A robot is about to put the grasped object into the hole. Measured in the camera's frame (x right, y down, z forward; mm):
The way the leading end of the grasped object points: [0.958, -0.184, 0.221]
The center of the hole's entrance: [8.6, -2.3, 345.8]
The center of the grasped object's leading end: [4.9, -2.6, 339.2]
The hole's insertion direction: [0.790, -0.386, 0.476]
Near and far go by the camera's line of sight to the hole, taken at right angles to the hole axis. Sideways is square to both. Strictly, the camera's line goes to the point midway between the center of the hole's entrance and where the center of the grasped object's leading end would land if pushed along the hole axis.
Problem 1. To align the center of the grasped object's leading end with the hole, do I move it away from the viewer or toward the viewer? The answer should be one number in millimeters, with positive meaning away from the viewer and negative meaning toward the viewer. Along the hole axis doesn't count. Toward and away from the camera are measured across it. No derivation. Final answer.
4
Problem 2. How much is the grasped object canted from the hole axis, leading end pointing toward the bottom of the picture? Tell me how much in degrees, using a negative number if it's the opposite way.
15
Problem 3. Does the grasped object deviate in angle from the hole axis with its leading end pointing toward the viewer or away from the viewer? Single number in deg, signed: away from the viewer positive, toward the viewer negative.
-15
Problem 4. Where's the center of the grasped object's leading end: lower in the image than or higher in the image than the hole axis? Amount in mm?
higher, 2 mm
